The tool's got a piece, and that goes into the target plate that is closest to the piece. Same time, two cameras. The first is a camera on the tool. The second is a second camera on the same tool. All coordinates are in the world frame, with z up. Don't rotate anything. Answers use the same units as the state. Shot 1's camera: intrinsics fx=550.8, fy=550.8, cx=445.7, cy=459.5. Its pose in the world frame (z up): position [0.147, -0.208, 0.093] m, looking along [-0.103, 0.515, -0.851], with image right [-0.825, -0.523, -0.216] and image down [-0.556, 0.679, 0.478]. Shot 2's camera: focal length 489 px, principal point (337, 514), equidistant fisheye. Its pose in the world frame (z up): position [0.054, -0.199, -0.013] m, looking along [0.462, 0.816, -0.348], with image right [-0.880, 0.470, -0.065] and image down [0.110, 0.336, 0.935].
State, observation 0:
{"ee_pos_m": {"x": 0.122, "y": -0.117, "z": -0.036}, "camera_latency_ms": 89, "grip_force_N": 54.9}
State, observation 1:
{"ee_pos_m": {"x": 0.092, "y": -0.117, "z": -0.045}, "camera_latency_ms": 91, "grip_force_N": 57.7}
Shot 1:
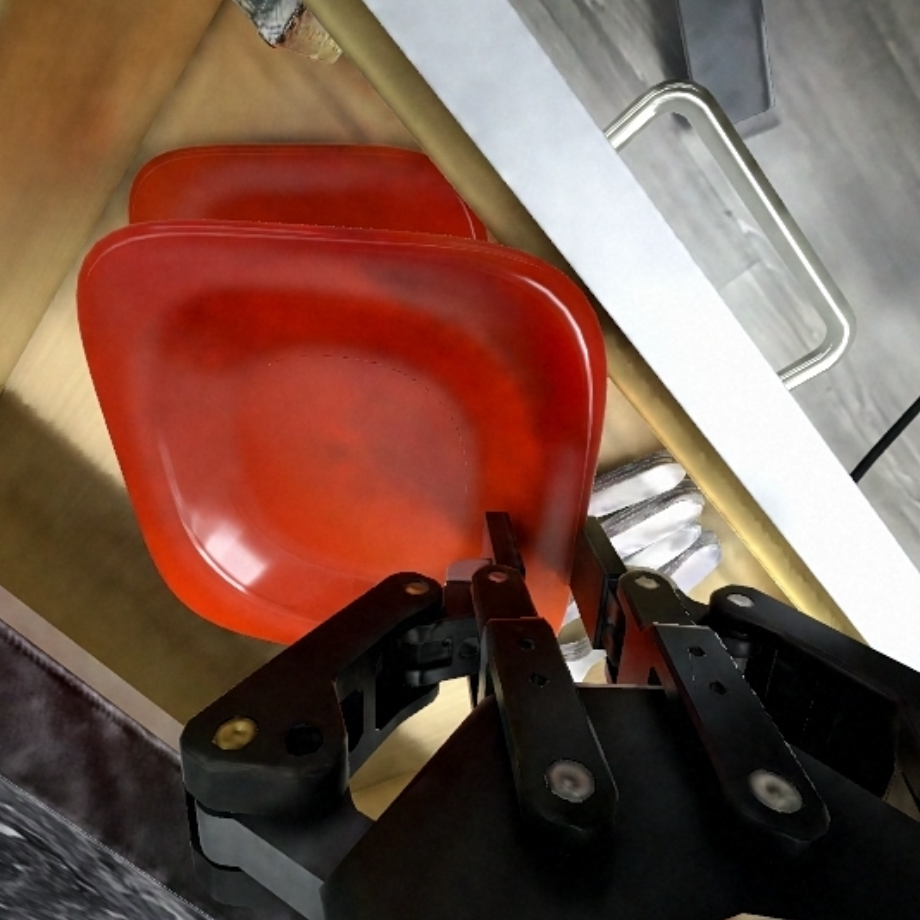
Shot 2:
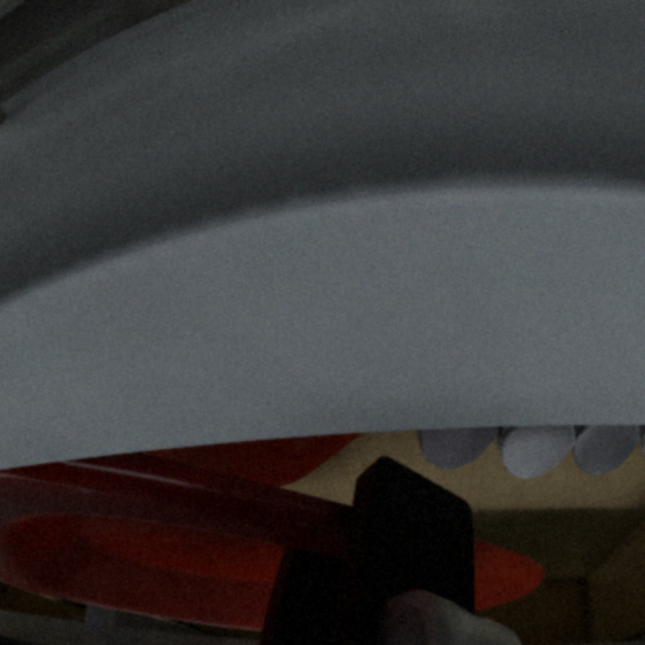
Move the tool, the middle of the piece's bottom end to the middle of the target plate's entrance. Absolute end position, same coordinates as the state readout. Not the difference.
{"x": 0.138, "y": -0.104, "z": -0.116}
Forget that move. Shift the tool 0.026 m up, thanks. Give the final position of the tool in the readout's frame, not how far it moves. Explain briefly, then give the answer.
Now at {"x": 0.092, "y": -0.117, "z": -0.045}
Move by {"x": 0.000, "y": 0.000, "z": 0.026}
x: 0.092 + 0.000 = 0.092
y: -0.117 + 0.000 = -0.117
z: -0.045 + 0.026 = -0.019
Answer: {"x": 0.092, "y": -0.117, "z": -0.019}
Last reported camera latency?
91 ms
